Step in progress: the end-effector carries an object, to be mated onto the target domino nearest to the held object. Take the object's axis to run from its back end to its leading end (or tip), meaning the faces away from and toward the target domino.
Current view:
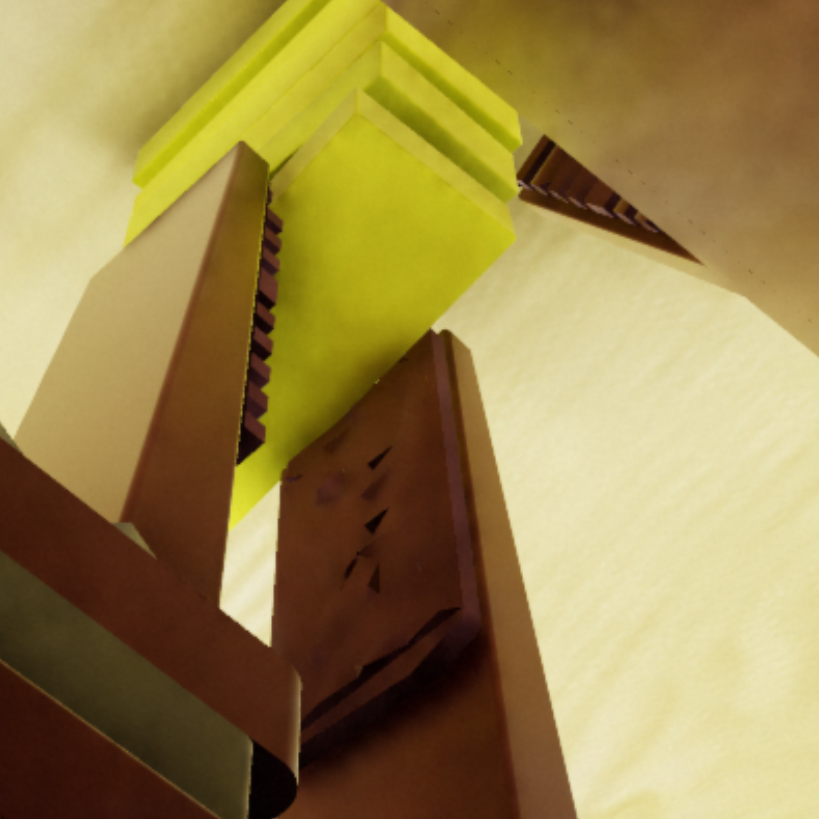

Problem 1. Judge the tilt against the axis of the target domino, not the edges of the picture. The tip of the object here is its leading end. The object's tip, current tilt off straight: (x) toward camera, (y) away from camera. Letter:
y

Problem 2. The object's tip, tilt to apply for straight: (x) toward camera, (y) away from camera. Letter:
x

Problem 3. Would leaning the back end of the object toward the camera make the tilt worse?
Yes

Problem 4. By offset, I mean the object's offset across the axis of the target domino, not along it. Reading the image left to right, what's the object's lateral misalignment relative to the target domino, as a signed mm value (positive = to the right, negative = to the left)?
-0.8 mm

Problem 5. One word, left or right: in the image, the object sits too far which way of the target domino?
left

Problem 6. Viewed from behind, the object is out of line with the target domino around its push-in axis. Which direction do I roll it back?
Clockwise

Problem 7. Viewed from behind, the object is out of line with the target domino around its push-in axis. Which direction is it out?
Counterclockwise

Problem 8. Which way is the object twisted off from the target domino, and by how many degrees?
Counterclockwise, 3.9°
